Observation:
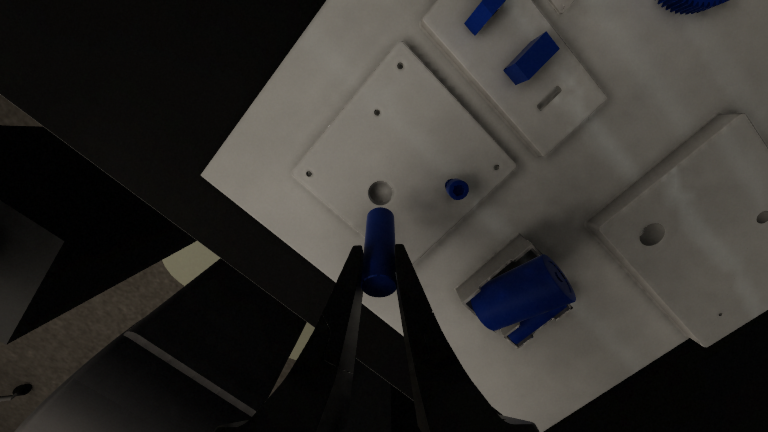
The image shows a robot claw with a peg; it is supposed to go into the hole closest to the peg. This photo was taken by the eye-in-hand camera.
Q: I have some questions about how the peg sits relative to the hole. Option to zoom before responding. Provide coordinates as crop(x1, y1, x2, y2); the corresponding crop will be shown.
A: crop(290, 150, 480, 340)
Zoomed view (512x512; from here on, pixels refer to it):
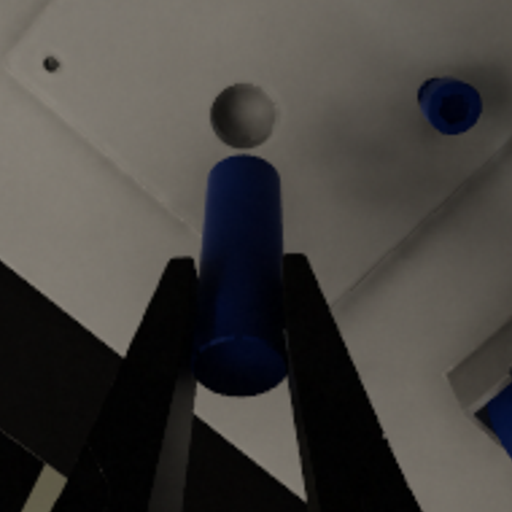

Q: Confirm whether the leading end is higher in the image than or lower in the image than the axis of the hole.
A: Lower

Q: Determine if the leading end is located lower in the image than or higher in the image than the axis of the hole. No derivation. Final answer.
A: Lower

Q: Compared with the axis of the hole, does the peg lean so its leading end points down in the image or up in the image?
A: Up

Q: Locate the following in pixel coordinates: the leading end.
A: (243, 183)

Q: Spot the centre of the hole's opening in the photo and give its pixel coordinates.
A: (244, 116)

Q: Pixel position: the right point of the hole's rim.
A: (277, 116)

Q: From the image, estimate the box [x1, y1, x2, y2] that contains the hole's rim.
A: [210, 83, 276, 148]

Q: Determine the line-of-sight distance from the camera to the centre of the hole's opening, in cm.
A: 18.5 cm

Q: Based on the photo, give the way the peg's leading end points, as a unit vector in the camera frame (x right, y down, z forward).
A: [0.00, -0.62, 0.79]

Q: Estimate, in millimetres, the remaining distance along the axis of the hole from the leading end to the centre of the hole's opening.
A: Can't tell exactly when looking along the axis: roughly 31 to 50 mm. A side view would settle it.

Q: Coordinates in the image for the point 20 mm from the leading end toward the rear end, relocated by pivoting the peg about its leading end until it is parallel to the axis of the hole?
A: (241, 213)

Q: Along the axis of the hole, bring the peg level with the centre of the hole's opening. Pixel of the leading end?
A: (247, 145)

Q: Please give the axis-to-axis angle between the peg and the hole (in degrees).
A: 21
